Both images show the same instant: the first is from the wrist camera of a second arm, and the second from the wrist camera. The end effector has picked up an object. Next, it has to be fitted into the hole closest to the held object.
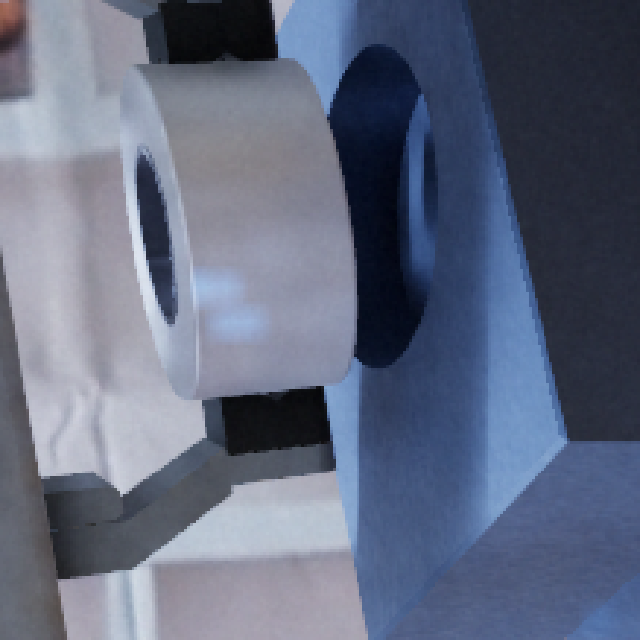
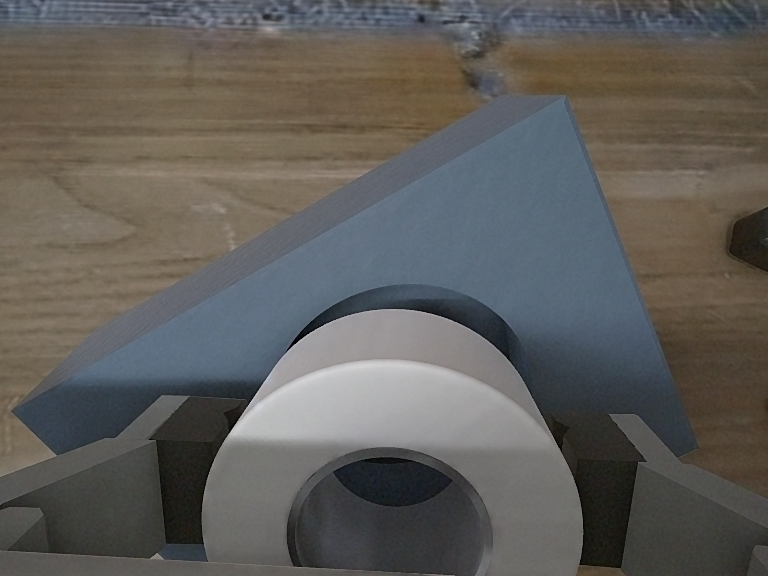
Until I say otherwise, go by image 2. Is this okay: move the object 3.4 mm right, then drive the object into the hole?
Not yet. Swing the object's rear end 6 deg right and 9 deg to the far side, pivoting on its leading end. Then make that move, and slide it straight in.
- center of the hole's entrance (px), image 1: [374, 208]
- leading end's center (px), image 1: [313, 223]
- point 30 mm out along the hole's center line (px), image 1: [192, 196]
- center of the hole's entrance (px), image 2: [404, 406]
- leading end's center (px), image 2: [394, 445]
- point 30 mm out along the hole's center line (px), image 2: [429, 521]
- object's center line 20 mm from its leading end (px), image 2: [390, 517]
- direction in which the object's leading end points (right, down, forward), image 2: [0.05, -0.23, 0.97]
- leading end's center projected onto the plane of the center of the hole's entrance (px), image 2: [388, 411]
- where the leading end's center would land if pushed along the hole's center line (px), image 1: [376, 227]
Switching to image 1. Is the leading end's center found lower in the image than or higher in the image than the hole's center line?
lower
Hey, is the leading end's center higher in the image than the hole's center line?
no
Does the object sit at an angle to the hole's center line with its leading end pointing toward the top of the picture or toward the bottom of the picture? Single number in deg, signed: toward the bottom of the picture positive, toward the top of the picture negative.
-8
